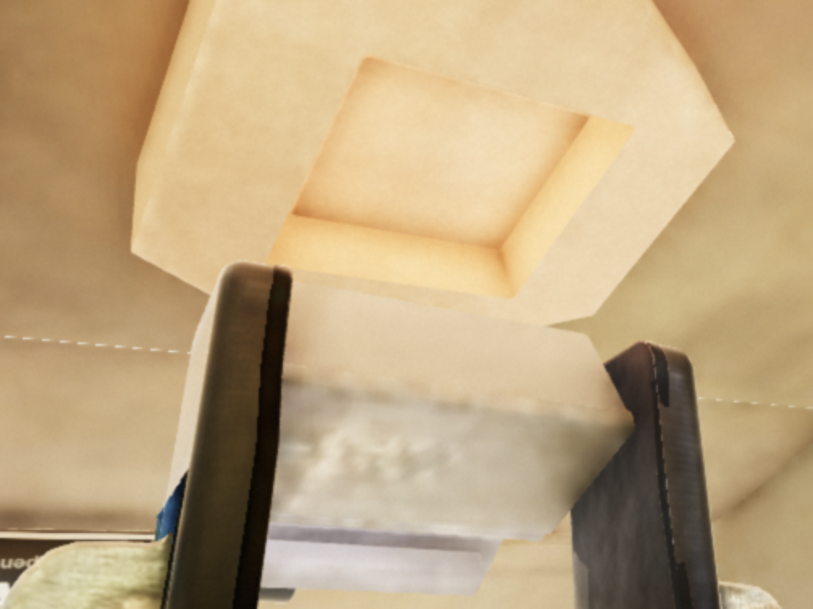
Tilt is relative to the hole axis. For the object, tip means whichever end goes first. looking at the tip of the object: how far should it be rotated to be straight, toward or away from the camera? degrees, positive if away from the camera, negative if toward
-18°
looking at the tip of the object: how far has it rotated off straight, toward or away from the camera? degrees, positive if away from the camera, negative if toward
+18°
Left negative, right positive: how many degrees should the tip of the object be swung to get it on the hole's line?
3°
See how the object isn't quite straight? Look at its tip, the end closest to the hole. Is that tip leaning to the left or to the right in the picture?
Left
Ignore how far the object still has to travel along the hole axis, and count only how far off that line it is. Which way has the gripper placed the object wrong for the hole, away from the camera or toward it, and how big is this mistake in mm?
Away from the camera, 6.2 mm.
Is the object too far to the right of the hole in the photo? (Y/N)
N
